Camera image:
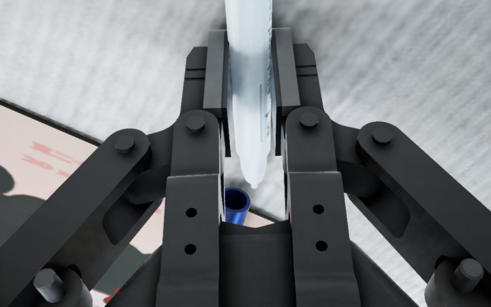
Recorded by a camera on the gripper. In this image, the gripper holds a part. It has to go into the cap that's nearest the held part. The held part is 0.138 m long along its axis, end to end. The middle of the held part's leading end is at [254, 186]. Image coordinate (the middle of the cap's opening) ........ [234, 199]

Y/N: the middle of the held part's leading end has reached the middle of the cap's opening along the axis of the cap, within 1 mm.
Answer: No
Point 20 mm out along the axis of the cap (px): [242, 167]

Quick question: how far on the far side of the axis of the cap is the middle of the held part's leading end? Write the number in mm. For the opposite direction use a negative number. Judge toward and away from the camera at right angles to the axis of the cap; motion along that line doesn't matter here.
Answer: 5.5

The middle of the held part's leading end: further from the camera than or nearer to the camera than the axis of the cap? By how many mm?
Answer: 5.5 mm further

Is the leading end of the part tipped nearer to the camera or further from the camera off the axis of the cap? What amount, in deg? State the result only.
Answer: 11° further

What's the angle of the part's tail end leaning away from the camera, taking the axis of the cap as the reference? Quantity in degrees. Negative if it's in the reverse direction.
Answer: -11
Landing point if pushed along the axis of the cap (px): [251, 195]
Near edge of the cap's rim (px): [231, 209]
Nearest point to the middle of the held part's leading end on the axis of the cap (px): [236, 190]
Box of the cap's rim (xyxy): [221, 189, 247, 209]
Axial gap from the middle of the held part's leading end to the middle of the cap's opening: 6.0 mm

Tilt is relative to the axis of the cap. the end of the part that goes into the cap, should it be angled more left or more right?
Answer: left

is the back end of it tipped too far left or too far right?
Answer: left
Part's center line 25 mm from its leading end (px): [253, 150]
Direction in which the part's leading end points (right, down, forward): [0.03, 0.62, 0.79]
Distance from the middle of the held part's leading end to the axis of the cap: 8.7 mm
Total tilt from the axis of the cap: 15°
